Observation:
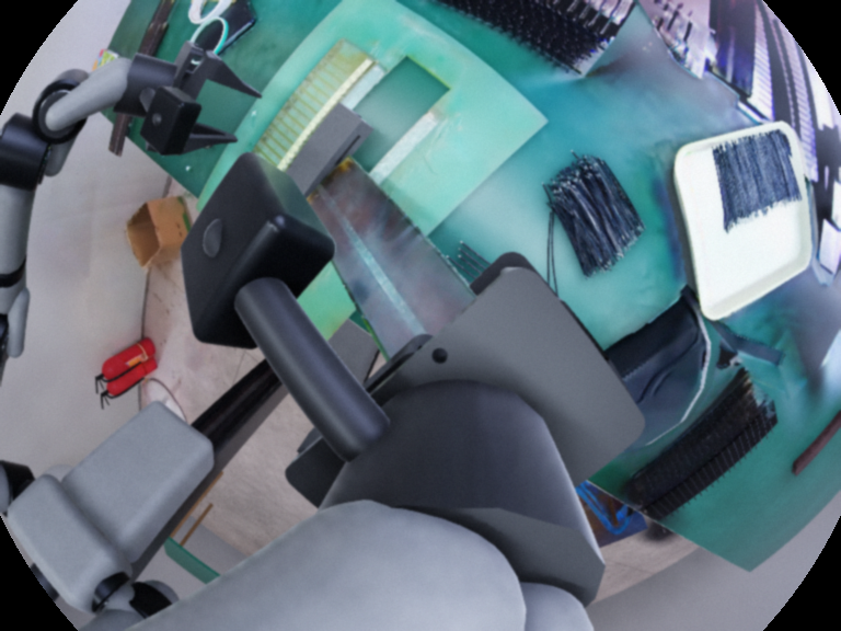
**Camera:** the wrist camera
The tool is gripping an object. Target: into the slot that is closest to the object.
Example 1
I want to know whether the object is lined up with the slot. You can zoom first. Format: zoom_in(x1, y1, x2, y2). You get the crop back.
zoom_in(220, 60, 520, 360)
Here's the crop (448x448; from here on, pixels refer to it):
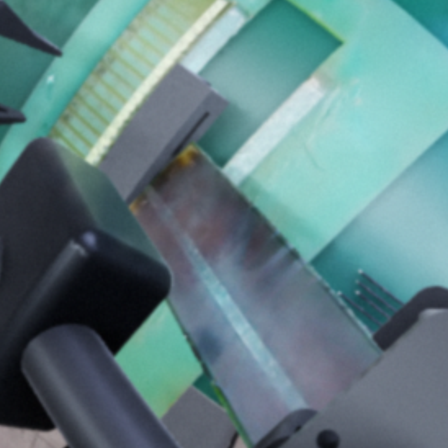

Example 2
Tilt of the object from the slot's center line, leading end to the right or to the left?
Right

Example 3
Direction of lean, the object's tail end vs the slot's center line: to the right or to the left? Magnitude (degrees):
Left, 2 degrees

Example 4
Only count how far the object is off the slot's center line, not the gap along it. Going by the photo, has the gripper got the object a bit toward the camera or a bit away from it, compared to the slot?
A bit away from the camera, 6.4 mm.

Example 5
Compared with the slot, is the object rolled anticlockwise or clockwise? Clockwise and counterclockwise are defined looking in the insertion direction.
Clockwise

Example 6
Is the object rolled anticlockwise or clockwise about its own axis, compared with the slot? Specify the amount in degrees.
Clockwise, 10 degrees

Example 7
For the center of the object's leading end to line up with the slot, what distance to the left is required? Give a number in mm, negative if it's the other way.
-19.8

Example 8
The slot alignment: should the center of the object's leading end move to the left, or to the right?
Right

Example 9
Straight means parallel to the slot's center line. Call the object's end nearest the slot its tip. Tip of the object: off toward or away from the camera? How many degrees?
Away, 17°

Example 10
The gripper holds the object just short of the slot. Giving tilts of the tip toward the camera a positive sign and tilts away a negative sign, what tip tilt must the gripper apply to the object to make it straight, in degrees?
+17°

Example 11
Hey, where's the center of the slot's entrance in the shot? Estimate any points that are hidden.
(174, 153)

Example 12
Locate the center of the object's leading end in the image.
(157, 179)

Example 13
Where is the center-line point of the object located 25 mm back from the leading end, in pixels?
(168, 195)

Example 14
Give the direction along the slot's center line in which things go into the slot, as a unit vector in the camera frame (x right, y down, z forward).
[-0.62, -0.75, 0.23]

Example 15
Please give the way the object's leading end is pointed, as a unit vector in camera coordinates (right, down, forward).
[-0.50, -0.71, 0.49]

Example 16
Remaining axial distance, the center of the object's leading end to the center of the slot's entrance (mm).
0.7 mm

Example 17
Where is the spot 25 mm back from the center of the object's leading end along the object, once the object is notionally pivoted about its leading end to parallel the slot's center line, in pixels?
(175, 199)

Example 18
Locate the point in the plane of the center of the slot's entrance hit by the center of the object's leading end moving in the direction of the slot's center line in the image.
(156, 178)
